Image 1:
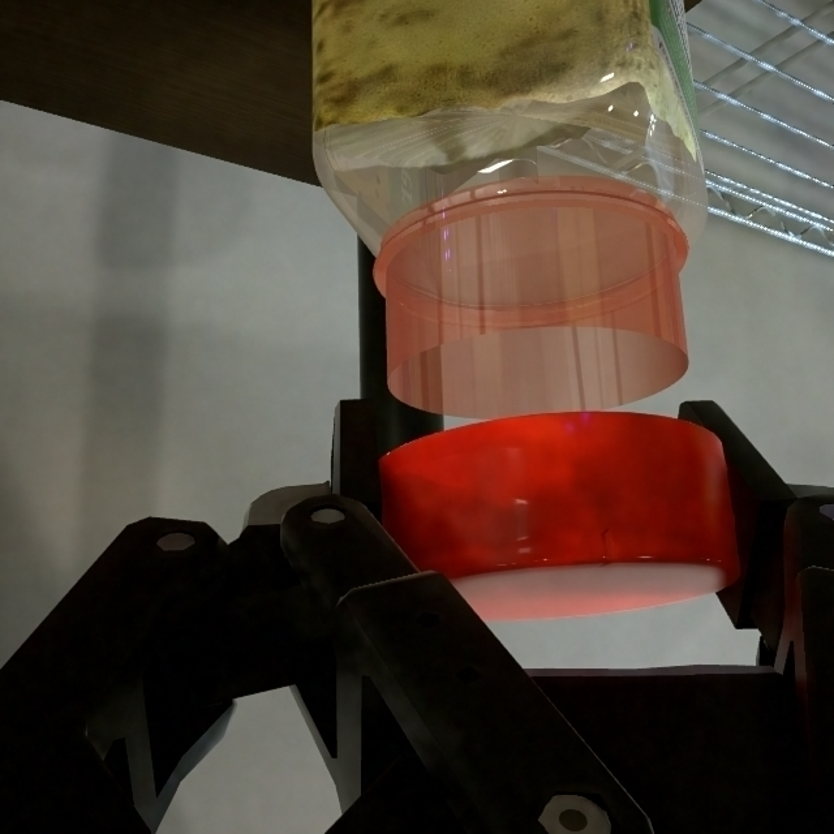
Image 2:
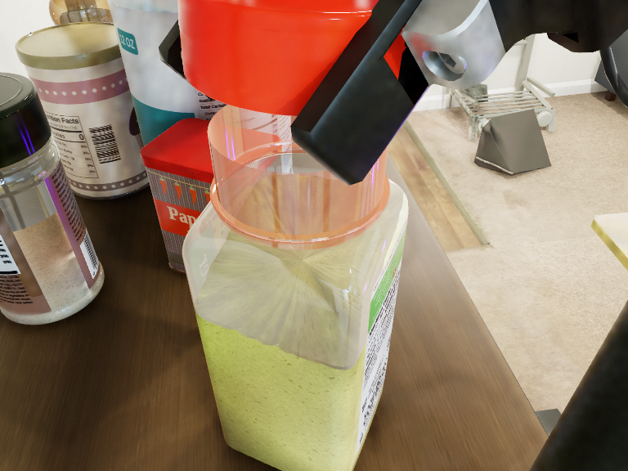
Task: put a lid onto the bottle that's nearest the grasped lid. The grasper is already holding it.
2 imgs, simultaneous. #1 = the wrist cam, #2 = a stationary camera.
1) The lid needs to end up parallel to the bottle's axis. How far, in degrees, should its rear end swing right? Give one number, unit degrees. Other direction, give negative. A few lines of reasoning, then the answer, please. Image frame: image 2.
Leading end at [297, 69]
10 mm back along its center line: [299, 27]
If it were straight, that would be at [296, 27]
The difference has a component of 2.7 px right
At about 4.24 px/mm, that's 2.7 / 4.24 = 0.6 mm
Its rear end leans asin(0.6 / 10) = 3° that way, so its leading end points left
=> -3

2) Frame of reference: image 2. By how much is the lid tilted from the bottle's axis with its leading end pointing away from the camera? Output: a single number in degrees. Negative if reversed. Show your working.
If it were straight, the lid would be seen about 69° from end-on
It's seen about 70° from end-on
Its rear end leans 70 - 69 = 1° away from the camera, so its leading end points toward the camera
=> -1

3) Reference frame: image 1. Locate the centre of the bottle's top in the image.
[528, 275]

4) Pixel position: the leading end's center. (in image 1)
[541, 469]

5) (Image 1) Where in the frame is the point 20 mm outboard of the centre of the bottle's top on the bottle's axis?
[536, 389]

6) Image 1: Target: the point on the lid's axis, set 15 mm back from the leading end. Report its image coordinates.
[551, 563]

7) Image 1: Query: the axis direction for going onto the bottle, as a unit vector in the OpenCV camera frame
[-0.03, -0.96, 0.27]

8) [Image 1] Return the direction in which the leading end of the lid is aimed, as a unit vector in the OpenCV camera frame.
[-0.05, -0.94, 0.33]

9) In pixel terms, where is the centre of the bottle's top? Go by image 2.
[300, 182]

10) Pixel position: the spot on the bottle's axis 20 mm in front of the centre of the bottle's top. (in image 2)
[298, 118]

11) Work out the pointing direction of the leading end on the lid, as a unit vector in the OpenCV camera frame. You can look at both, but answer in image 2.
[-0.06, 0.79, 0.61]

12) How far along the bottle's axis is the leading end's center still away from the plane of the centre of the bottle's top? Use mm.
33.3 mm

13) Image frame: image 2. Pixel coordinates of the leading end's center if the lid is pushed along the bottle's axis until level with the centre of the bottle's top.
[300, 181]

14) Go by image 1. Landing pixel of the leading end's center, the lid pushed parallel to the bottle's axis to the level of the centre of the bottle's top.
[528, 275]

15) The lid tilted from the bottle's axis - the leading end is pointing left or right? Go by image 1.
Left

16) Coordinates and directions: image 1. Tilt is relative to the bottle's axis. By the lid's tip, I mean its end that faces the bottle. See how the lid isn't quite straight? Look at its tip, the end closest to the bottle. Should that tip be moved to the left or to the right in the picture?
Right
